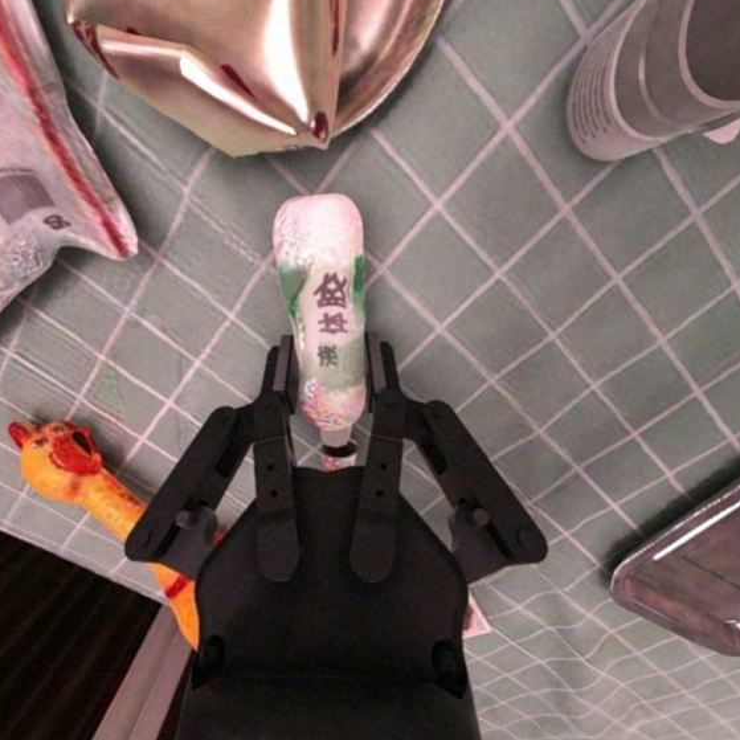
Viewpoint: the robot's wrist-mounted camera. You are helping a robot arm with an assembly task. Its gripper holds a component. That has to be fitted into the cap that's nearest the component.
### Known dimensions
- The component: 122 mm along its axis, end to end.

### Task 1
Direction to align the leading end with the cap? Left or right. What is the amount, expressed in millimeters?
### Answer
right, 1.6 mm
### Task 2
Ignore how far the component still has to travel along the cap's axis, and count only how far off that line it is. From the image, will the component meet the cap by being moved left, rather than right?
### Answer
No
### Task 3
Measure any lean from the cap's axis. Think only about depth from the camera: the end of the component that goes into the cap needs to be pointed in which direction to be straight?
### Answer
Toward the camera
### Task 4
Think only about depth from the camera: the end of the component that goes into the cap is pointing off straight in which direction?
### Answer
Away from the camera
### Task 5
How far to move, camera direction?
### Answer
3.2 mm away from the camera.
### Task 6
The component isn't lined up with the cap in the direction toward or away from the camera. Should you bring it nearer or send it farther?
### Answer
Farther
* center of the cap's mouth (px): x=339, y=447
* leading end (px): x=336, y=437
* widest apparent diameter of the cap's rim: 31 px
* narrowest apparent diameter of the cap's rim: 19 px
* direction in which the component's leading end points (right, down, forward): [0.09, 0.89, 0.45]
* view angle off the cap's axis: 53 deg
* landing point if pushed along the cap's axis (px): x=337, y=450
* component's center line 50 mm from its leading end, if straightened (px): x=335, y=356
